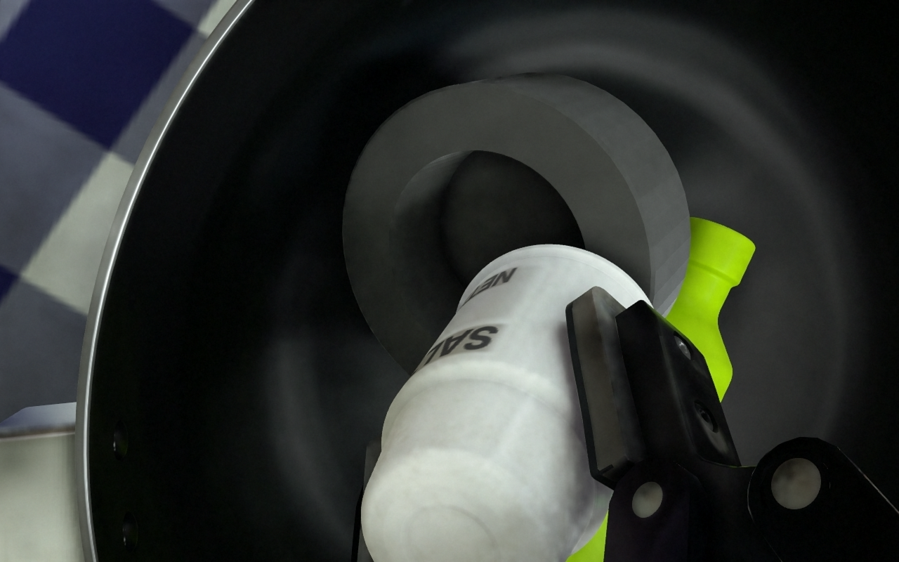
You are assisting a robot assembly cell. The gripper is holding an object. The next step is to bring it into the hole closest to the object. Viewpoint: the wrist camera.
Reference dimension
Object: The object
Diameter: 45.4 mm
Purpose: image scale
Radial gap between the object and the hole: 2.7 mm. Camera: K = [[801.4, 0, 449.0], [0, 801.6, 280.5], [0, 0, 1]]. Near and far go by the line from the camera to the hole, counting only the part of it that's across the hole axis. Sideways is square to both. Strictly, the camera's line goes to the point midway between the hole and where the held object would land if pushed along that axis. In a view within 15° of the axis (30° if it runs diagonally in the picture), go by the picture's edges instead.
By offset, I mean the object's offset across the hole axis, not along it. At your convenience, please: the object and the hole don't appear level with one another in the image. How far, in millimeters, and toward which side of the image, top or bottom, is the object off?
Toward the bottom, 24.5 mm

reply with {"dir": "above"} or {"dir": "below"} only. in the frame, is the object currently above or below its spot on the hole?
{"dir": "below"}

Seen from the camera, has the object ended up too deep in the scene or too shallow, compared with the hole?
Too shallow

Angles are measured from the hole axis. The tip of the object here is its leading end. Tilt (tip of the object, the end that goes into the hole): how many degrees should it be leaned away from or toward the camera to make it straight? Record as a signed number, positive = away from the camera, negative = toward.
-6°

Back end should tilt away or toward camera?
away

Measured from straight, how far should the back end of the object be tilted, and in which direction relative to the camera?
6°, away from the camera

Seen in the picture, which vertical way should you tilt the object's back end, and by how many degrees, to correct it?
Up, 8°

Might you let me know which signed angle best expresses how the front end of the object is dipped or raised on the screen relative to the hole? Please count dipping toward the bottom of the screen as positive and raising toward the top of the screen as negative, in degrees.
-8°

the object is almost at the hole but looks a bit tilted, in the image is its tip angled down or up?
its tip is angled up.
